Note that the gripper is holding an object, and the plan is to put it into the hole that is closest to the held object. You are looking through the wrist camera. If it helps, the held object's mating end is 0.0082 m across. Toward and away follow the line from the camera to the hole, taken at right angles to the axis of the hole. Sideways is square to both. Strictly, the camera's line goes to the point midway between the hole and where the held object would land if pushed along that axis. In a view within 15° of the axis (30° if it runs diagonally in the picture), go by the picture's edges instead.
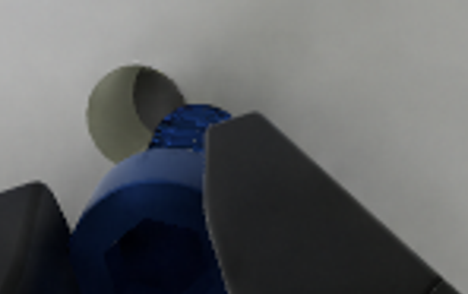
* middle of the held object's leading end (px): [200, 148]
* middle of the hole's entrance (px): [136, 117]
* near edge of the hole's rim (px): [179, 92]
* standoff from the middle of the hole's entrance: 2.1 mm
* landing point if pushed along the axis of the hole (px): [206, 144]
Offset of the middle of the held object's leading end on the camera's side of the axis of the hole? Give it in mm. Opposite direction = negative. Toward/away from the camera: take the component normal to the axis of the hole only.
+4.2
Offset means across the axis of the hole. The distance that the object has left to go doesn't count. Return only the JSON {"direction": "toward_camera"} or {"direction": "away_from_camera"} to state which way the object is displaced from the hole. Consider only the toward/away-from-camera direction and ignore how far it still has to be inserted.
{"direction": "toward_camera"}
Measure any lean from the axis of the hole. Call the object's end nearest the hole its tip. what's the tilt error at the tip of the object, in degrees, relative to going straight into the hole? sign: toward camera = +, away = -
-3.4°
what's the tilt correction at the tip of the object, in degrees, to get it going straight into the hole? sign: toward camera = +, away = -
+3.4°
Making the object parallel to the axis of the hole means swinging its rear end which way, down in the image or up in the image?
up
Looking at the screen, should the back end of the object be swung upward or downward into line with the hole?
upward
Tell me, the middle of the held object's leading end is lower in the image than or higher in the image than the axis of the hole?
lower
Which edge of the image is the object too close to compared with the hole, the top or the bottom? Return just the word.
bottom
